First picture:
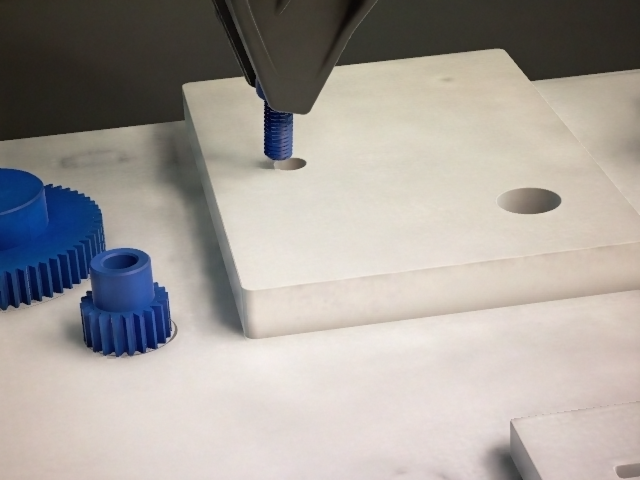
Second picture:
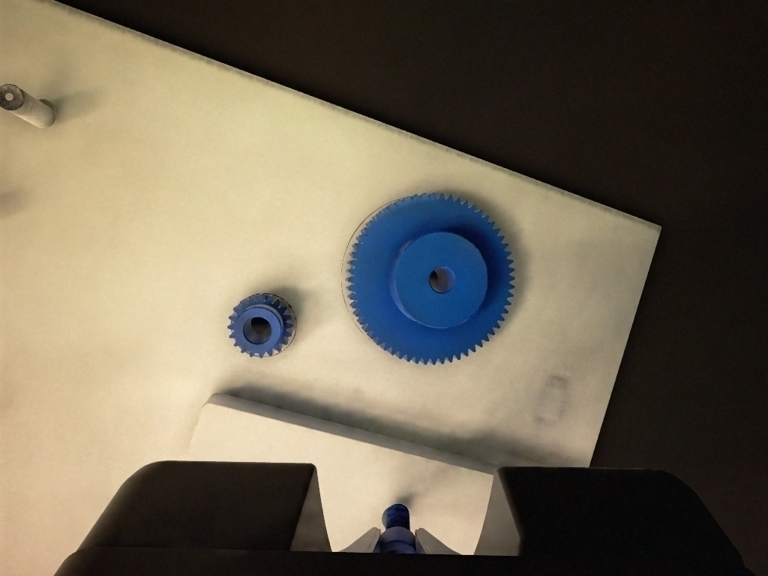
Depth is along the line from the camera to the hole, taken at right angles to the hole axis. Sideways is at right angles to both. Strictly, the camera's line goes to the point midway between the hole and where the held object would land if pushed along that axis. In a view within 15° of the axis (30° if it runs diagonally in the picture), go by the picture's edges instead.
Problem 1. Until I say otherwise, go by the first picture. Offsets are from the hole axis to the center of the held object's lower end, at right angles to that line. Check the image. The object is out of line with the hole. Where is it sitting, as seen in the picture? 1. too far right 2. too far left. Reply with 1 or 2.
2

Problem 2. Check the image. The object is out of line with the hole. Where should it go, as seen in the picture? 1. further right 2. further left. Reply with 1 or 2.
1

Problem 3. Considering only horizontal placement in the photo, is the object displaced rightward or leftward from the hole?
It's displaced leftward.

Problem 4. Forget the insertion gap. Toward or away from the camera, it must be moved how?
Away from the camera

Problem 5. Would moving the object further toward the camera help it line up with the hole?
No

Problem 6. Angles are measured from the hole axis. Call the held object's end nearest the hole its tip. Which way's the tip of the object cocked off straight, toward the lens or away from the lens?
Away

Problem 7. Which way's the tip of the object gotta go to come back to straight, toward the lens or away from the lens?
Toward

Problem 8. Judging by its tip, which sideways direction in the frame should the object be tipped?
Right

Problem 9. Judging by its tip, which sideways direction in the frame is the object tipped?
Left

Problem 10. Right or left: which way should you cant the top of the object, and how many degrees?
Left, 4 degrees
